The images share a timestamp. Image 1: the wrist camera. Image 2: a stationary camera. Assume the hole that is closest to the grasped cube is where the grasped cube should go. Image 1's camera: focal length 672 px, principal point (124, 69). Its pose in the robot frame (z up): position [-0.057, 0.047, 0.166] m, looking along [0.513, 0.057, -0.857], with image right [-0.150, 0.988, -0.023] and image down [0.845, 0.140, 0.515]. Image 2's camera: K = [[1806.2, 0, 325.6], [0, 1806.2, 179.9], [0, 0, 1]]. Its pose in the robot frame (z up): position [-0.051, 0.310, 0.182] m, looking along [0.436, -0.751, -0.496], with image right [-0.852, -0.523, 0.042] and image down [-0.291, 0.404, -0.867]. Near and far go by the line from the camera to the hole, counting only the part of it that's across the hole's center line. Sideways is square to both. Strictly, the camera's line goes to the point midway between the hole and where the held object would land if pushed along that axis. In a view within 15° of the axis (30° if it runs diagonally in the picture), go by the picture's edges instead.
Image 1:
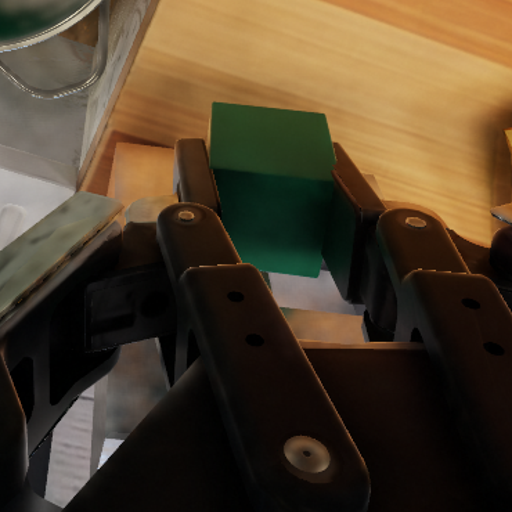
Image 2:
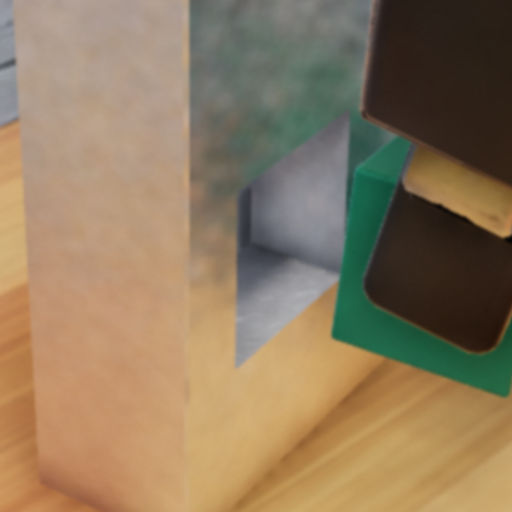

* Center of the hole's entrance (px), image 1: (322, 264)
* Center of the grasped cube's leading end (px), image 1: (254, 230)
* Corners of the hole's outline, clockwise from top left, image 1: (255, 216), (361, 229), (398, 320), (275, 306)
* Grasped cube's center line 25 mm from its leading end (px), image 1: (269, 152)
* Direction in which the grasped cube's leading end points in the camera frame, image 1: [-0.04, 0.88, 0.48]
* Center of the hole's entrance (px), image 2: (293, 237)
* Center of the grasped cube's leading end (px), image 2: (379, 221)
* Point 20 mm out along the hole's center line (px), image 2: (410, 279)
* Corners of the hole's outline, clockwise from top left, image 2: (237, 192), (350, 107), (342, 276), (235, 370)
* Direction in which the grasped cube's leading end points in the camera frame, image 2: [-0.90, -0.28, 0.33]
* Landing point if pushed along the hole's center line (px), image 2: (354, 212)
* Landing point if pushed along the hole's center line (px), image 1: (250, 242)
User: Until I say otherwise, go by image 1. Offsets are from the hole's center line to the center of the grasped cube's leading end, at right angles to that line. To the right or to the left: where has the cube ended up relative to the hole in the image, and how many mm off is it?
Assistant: To the left, 18.5 mm
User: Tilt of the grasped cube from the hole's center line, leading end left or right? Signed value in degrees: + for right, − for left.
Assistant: 6.5
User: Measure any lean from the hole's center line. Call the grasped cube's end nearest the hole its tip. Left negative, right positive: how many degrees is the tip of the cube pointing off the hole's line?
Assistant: 6.5°
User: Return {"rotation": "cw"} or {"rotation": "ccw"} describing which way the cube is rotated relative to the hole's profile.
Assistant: {"rotation": "cw"}
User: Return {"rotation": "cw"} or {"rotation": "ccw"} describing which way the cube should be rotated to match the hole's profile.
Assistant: {"rotation": "ccw"}
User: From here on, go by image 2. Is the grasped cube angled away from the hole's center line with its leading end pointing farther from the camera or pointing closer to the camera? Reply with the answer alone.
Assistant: Closer
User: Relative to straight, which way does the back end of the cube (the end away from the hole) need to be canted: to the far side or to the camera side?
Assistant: Camera side
